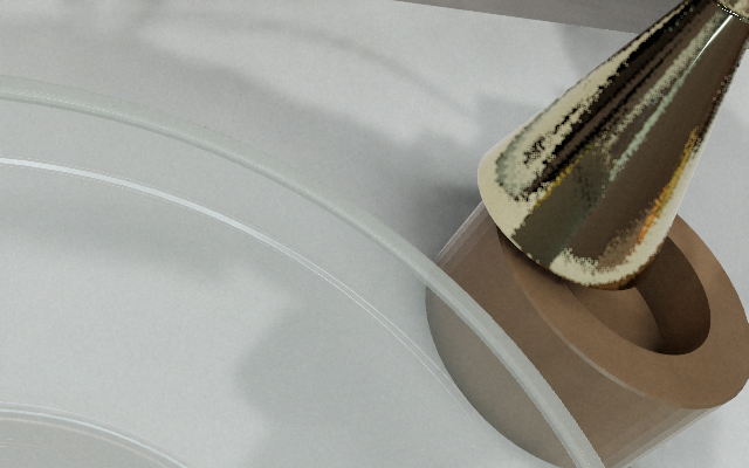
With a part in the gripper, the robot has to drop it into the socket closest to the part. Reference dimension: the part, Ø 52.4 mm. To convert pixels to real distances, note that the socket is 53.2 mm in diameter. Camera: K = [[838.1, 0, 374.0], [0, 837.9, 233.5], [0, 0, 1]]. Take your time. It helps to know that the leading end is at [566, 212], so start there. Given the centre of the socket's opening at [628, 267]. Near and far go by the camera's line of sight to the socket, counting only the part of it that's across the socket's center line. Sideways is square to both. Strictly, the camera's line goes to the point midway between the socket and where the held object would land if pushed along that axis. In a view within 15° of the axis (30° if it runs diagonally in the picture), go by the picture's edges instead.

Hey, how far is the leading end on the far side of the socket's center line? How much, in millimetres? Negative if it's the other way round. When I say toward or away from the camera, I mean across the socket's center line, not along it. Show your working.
Leading end at [566, 212], socket at [628, 267]
Gap along the axis ≈ 2.9 mm
Pushed straight in, it lands at [559, 219]
Its miss has a component of 12.7 px towards the camera
Scale that way ≈ 2.06 px/mm
Offset = 12.7 / 2.06 = 6.2 mm
=> -6.2
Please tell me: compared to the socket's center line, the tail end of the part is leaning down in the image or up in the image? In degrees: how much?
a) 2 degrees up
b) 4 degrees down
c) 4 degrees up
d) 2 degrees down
c
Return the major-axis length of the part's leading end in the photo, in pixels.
204 px
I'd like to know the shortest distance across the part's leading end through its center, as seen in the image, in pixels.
108 px
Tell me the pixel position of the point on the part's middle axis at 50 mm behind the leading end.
[685, 61]
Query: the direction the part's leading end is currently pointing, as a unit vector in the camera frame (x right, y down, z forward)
[-0.38, 0.66, 0.65]
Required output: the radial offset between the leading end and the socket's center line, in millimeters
22.3 mm
